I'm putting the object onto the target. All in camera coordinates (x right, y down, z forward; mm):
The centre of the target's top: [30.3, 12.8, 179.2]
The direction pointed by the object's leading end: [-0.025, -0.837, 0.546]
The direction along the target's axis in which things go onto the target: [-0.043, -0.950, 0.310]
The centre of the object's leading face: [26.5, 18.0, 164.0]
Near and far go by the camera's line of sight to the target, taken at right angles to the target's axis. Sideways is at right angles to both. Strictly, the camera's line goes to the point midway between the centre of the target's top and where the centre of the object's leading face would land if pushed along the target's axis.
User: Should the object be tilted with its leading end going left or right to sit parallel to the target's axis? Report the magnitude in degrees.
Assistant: Right, 1.7°
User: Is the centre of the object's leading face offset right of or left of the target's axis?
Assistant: Left
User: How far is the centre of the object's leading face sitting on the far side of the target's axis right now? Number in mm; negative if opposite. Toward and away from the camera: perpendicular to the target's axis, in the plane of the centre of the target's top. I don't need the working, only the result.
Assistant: -13.3
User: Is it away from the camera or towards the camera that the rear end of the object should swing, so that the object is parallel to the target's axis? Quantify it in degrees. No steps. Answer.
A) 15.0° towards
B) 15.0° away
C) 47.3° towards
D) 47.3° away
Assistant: B
